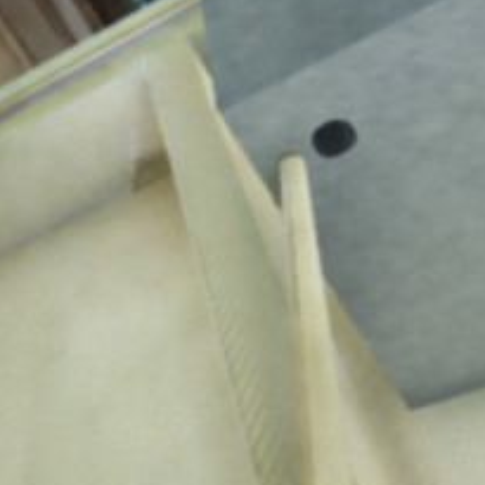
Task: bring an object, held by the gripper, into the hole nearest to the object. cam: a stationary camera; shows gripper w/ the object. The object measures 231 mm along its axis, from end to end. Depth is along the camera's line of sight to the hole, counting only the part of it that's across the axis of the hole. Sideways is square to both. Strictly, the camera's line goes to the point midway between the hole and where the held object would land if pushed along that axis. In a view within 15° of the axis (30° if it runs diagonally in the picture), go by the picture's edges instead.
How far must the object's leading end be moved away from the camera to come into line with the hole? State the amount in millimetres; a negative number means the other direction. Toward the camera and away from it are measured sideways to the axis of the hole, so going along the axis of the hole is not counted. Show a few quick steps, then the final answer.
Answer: Leading end at (292, 164), hole at (333, 138)
Gap along the axis ≈ 1.5 mm
Pushed straight in, it lands at (290, 157)
Its miss has a component of 4.9 px away from the camera
Scale that way ≈ 6.68 px/mm
Offset = 4.9 / 6.68 = 0.7 mm
=> -0.7
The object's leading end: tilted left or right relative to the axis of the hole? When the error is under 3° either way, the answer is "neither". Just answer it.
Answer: Right
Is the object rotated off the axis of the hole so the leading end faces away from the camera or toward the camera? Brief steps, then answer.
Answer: If it were straight, the object would be seen about 37° from end-on
It's seen about 49° from end-on
Its rear end leans 49 - 37 = 12° away from the camera, so its leading end points toward the camera
=> Toward
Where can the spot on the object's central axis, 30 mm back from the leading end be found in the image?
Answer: (316, 394)
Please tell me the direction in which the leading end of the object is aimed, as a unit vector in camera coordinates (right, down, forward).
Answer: [0.03, -0.81, 0.59]
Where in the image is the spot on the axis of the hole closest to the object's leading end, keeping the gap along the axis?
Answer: (336, 145)
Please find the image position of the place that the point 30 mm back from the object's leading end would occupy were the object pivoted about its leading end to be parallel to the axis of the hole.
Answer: (340, 356)
